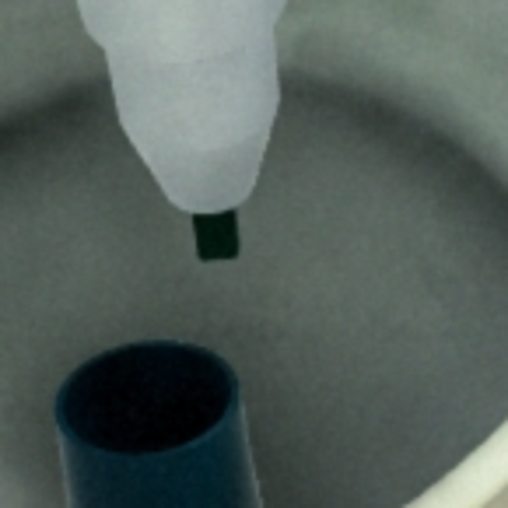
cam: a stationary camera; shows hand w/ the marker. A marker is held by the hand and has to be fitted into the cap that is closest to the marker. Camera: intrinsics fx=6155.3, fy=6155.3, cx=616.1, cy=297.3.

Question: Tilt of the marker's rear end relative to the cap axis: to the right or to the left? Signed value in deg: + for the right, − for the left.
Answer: 0

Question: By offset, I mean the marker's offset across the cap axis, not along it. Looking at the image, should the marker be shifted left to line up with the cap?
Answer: Yes

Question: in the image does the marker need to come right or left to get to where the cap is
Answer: left

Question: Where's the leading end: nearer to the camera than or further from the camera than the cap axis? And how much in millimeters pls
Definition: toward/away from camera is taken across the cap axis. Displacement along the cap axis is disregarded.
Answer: 0 mm

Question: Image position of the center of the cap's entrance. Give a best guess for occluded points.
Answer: (147, 399)

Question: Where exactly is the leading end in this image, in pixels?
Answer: (221, 260)

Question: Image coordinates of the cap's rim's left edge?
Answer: (63, 411)

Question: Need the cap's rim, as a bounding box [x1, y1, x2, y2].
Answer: [63, 345, 231, 453]

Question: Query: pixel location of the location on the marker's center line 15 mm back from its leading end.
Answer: (199, 101)

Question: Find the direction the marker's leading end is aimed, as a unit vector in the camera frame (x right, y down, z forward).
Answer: [0.07, 0.78, 0.62]

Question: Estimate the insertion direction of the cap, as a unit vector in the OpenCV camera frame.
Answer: [0.07, 0.78, 0.63]

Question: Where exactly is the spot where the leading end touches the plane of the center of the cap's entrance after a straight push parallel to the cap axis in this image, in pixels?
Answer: (239, 384)

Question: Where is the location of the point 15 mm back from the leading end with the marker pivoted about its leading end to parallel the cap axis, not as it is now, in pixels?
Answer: (198, 102)
